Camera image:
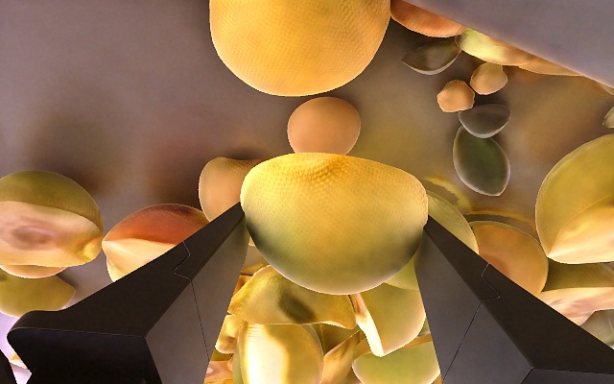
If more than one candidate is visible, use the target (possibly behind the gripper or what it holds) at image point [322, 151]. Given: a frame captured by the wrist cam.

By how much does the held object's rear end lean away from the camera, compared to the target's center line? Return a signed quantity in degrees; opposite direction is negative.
3.9
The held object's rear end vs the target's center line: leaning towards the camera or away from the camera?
Away
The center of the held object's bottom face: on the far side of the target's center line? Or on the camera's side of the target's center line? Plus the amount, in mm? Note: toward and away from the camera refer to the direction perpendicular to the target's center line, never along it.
Camera's side, 6.2 mm
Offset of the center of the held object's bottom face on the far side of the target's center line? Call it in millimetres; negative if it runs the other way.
-6.2
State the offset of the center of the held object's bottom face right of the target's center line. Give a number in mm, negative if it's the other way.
4.2
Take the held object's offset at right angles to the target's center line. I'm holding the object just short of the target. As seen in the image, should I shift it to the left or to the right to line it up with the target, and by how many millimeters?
To the left, 4.2 mm
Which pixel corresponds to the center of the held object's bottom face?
(332,202)
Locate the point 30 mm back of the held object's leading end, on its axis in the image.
(328,283)
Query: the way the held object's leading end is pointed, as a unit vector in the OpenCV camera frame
[0.07, -0.83, 0.55]
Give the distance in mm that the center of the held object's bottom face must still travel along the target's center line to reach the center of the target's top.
29.8 mm
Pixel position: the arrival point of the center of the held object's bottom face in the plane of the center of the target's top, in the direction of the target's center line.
(333,141)
